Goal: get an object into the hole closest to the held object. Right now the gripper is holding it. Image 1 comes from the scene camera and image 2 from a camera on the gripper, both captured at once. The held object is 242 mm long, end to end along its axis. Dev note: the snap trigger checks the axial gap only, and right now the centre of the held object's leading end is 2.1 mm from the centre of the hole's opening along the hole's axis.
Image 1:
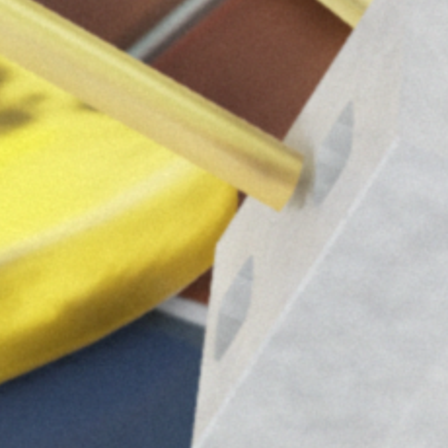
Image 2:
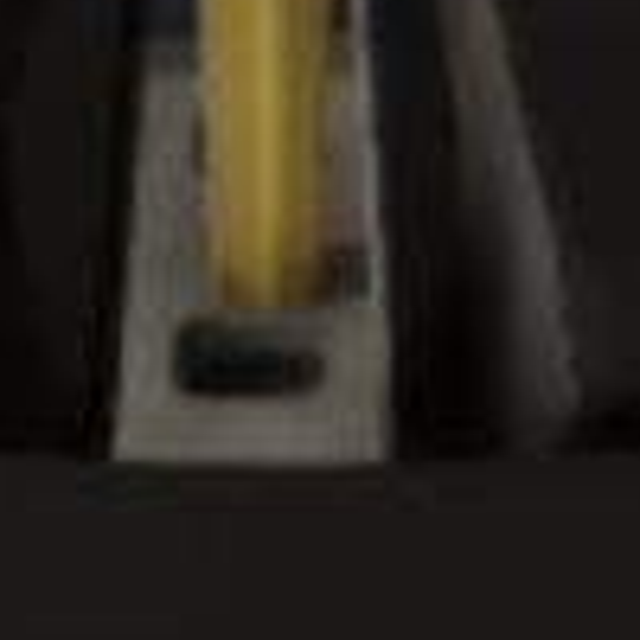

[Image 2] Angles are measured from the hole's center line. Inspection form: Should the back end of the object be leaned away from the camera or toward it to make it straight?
The back end should be leaned 3.3° away from the camera.

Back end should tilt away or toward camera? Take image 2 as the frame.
away

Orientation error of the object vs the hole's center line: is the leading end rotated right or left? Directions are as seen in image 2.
Left

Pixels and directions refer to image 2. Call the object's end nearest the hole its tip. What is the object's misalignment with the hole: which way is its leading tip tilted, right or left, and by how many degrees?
Left, 5.5 degrees

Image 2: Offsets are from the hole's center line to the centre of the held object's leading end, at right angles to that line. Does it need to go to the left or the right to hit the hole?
left

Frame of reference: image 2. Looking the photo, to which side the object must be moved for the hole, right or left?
Left

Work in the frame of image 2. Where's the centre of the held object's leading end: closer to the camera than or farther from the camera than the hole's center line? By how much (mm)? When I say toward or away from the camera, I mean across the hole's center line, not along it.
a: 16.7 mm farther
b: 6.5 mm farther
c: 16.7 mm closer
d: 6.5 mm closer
b

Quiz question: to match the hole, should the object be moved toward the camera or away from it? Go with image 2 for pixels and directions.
Toward it
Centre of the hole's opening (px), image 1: (333, 154)
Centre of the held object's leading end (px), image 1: (291, 183)
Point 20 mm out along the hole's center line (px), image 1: (186, 85)
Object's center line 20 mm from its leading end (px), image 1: (148, 102)
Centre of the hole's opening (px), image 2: (248, 355)
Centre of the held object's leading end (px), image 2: (264, 286)
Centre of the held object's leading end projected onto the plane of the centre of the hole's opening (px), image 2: (266, 294)
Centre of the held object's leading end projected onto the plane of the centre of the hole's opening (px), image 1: (307, 190)
